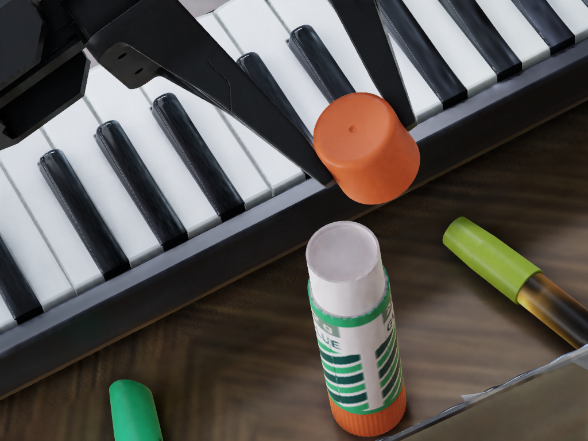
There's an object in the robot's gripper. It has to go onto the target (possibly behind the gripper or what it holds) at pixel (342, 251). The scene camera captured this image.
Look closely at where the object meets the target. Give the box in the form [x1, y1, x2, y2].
[250, 60, 500, 310]
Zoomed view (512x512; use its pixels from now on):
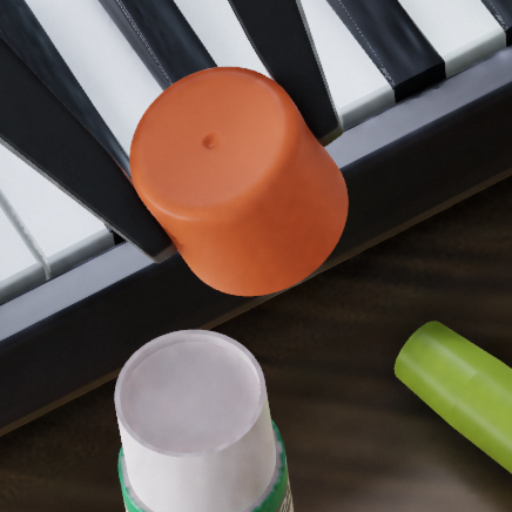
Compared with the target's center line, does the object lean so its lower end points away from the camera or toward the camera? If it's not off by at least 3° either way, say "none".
Away
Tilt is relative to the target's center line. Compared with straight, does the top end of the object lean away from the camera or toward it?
toward
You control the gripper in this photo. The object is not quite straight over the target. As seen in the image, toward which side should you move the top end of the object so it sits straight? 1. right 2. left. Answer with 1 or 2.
1
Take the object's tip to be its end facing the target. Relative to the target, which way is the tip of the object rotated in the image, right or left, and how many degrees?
Right, 14.7 degrees
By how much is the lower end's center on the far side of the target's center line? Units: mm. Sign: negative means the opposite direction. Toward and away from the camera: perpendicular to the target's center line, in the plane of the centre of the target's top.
3.8
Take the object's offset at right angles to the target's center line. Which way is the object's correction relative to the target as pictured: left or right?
Left
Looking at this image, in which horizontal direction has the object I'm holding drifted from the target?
To the right.
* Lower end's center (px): (263, 217)
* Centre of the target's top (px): (189, 392)
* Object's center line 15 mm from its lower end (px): (229, 168)
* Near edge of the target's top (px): (199, 456)
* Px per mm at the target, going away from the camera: 5.6
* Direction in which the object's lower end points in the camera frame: [0.35, 0.44, 0.83]
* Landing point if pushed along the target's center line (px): (283, 357)
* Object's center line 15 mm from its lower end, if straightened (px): (255, 156)
